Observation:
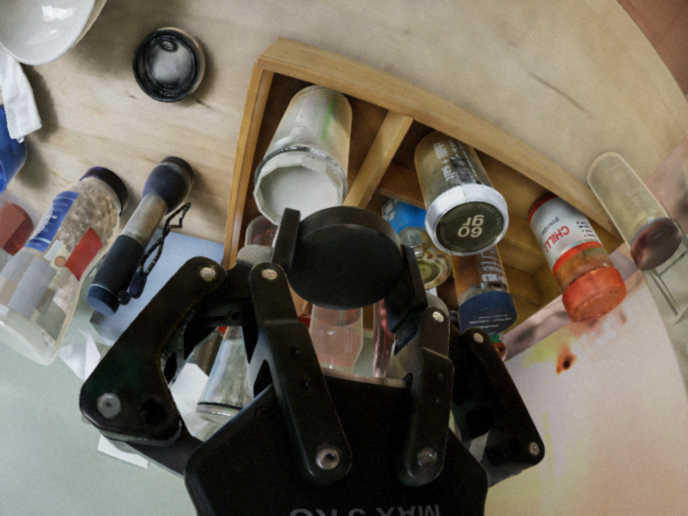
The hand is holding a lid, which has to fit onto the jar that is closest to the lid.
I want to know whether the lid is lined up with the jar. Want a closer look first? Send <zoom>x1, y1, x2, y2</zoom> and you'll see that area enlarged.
<zoom>200, 50, 530, 380</zoom>
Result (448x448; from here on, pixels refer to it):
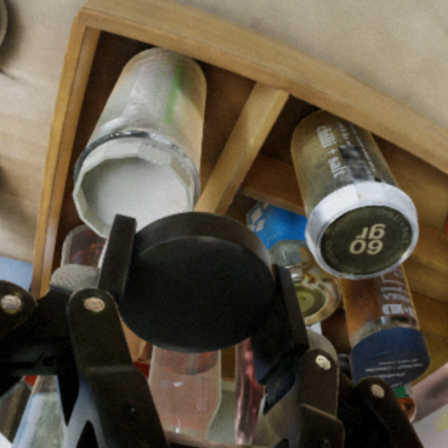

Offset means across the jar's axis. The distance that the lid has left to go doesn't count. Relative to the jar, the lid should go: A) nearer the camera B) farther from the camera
A

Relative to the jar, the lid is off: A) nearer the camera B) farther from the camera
B

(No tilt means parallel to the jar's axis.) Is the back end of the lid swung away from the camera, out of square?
No

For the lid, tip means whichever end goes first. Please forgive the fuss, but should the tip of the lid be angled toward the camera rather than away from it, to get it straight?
Yes

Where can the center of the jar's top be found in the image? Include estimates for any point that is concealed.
(131, 203)

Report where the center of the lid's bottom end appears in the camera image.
(195, 276)

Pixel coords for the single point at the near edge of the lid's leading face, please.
(208, 211)

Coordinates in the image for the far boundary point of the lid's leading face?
(184, 328)

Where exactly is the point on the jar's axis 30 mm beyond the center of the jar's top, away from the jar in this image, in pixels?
(117, 265)

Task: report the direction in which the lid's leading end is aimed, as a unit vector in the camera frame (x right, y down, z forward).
[-0.02, -0.67, 0.75]

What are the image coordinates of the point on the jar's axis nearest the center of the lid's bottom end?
(119, 258)

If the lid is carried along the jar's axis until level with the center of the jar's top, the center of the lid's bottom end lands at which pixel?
(198, 221)
